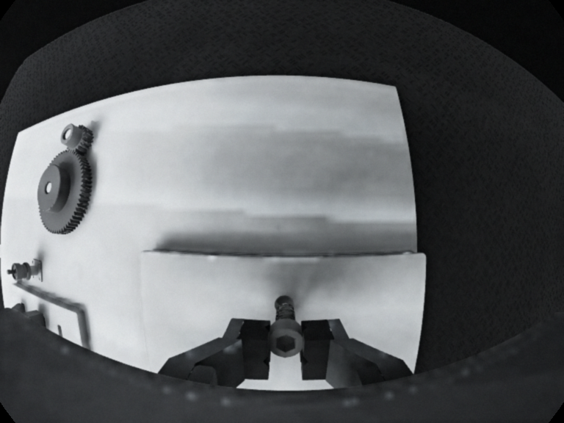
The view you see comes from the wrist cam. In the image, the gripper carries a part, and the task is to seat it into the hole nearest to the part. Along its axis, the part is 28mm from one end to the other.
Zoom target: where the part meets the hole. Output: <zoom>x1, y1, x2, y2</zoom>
<zoom>230, 260, 330, 360</zoom>
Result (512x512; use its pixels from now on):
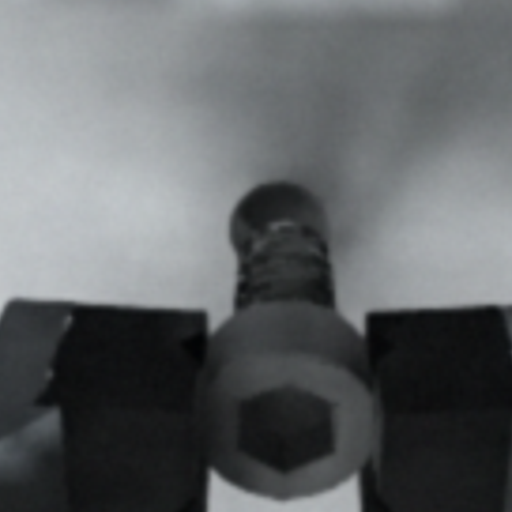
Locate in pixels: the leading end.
(284, 260)
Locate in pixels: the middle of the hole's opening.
(280, 229)
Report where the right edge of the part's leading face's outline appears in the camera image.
(331, 257)
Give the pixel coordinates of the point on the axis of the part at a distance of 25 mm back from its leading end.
(286, 405)
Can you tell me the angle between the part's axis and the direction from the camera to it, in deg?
25.2°
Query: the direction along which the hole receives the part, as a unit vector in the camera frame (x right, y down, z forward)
[0.00, 0.14, 0.99]
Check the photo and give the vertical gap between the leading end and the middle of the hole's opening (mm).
2.4 mm
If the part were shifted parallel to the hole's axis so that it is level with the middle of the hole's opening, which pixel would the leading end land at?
(284, 253)
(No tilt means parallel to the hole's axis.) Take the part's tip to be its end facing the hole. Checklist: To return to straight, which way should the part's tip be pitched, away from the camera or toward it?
The tip should be pitched 8.7° away from the camera.
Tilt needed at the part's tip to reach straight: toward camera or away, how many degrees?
Away, 8.7°
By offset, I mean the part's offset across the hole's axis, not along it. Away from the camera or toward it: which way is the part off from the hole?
away
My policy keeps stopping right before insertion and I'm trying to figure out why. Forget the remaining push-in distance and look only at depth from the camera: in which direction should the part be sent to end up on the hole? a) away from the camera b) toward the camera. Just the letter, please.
b
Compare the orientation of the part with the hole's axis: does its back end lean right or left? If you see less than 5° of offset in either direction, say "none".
none
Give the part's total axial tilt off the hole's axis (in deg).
8.8°
